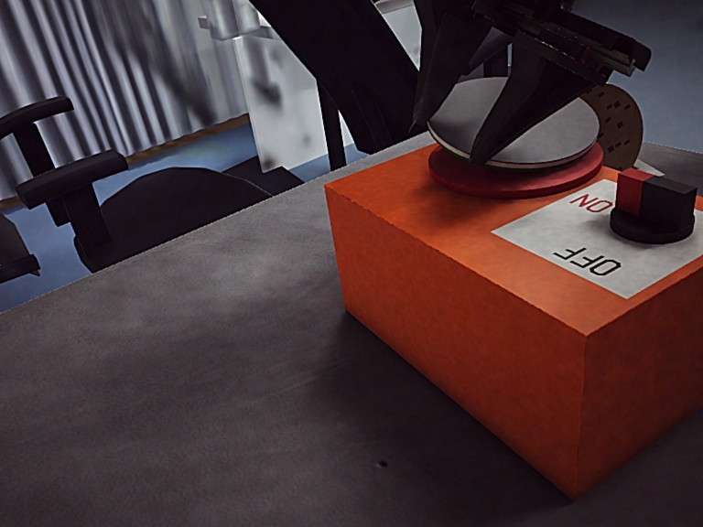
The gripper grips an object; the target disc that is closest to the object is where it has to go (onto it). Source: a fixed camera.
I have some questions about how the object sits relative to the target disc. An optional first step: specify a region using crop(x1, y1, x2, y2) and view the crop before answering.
crop(370, 0, 670, 300)
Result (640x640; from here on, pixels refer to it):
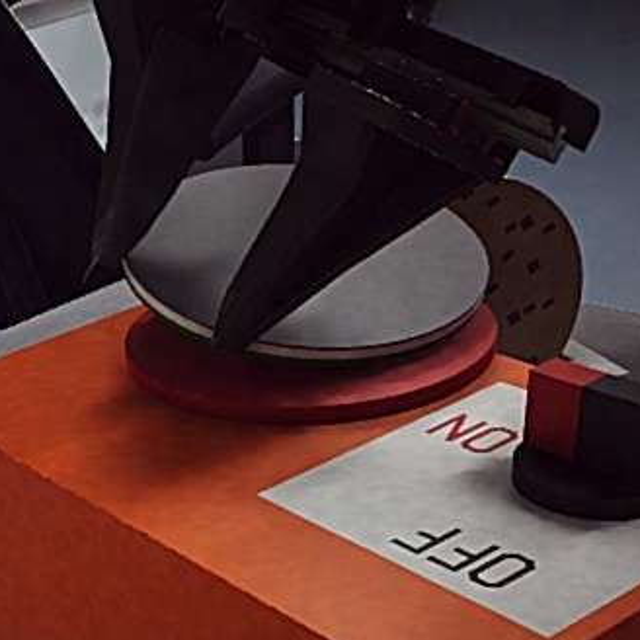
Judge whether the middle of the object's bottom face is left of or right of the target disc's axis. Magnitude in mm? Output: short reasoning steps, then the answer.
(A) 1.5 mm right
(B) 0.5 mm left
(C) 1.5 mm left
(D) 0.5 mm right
Bottom at (299,263), target disc at (304,328)
Gap along the axis ≈ 15.5 mm
Pushed straight on, it lands at (299,310)
Its miss has a component of 4.9 px left
Scale that way ≈ 3.26 px/mm
Offset = 4.9 / 3.26 = 1.5 mm
Answer: C
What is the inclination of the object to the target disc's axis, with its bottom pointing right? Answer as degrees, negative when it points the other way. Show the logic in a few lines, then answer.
Bottom at (299,263)
10 mm back along its center line: (304,235)
If it were straight, that would be at (299,233)
The difference has a component of 5.0 px right
At about 3.31 px/mm, that's 5.0 / 3.31 = 1.5 mm
Its tail end leans asin(1.5 / 10) = 9° that way, so its bottom points left
Answer: -9
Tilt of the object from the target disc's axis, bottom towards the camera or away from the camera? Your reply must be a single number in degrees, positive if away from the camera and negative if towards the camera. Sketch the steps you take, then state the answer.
If it were straight, the object would be seen about 70° from end-on
It's seen about 60° from end-on
Its tail end leans 70 - 60 = 10° towards the camera, so its bottom points away from the camera
Answer: 10
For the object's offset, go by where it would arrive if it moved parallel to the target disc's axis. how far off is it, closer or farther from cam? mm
farther, 15.7 mm
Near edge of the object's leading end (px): (294,363)
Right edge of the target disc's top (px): (497,320)
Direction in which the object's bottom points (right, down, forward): [0.02, 0.73, 0.68]
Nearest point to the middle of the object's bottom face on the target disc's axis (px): (304,281)
